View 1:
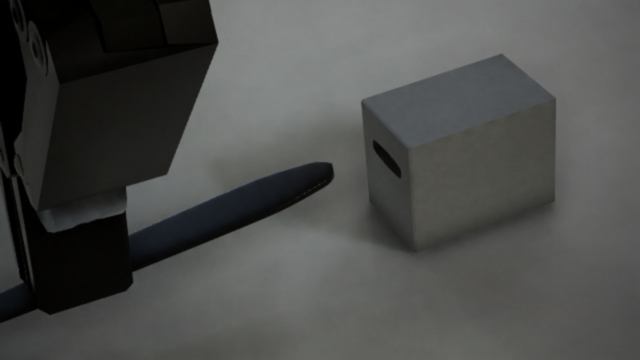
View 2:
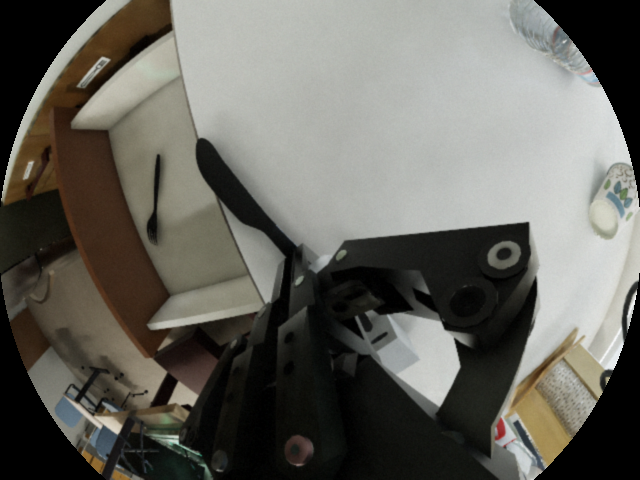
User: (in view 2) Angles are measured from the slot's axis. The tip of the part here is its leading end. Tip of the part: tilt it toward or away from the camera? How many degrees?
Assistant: Away, 4.6°

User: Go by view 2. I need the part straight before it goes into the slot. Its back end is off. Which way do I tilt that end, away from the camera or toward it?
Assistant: Toward the camera.

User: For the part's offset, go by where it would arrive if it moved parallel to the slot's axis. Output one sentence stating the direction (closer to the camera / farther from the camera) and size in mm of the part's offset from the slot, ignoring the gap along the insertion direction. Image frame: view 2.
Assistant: The part is 2.2 mm closer to the camera.
